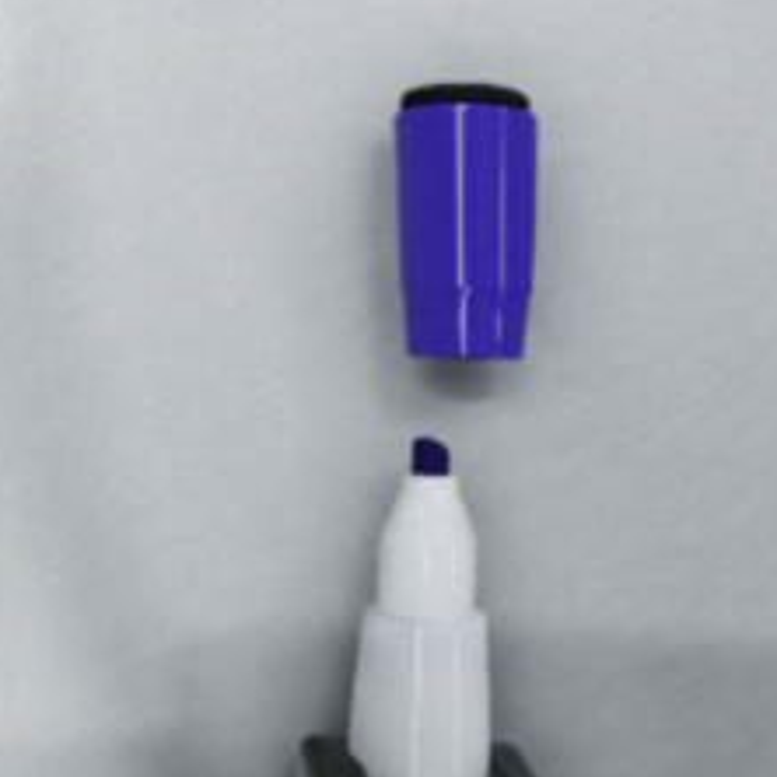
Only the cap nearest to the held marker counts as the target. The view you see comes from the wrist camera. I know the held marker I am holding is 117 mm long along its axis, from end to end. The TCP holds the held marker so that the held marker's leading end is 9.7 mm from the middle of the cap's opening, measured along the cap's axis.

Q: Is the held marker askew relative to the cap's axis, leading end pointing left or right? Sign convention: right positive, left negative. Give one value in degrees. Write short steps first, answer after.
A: Leading end at x=428, y=436
30 mm back along its center line: x=418, y=677
If it were straight, that would be at x=420, y=677
The difference has a component of 1.3 px left
At about 7.95 px/mm, that's 1.3 / 7.95 = 0.2 mm
Its back end leans asin(0.2 / 30) = 0° that way
Answer: 0
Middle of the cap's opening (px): x=464, y=358
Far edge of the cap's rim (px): x=463, y=359
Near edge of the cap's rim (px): x=465, y=357
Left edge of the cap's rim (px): x=413, y=357
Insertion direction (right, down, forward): [0.01, -0.99, -0.14]
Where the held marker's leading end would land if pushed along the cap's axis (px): x=429, y=357
